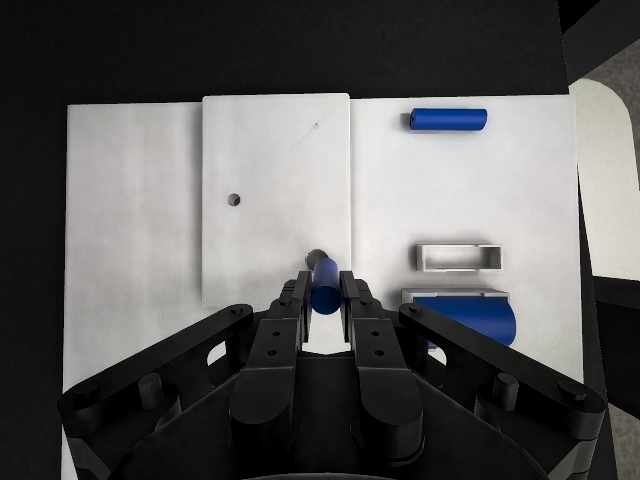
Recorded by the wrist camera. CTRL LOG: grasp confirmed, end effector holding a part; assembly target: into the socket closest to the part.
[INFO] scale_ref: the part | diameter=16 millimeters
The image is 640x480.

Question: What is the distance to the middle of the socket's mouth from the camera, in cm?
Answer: 19.7 cm
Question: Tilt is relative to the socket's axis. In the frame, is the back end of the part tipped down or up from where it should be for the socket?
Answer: down
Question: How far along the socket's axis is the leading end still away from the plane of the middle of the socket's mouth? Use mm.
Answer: Hard to tell from nearly end-on: about 0 to 14 mm. A side view would settle it.
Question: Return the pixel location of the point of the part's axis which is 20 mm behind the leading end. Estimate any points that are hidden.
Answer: (326, 279)
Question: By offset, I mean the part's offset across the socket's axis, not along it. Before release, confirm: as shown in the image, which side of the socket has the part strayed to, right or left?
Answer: Right
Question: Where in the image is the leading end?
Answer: (326, 269)
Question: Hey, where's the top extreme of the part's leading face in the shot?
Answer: (326, 257)
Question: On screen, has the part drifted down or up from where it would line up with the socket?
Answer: Down
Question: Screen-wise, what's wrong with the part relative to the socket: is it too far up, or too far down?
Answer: It's too far down on the screen.
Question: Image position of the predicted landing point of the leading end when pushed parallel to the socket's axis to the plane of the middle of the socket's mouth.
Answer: (326, 268)
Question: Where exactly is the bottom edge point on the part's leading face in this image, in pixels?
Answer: (326, 280)
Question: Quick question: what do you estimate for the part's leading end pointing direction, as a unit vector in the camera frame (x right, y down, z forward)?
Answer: [0.03, -0.23, 0.97]
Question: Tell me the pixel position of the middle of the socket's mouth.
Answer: (316, 261)
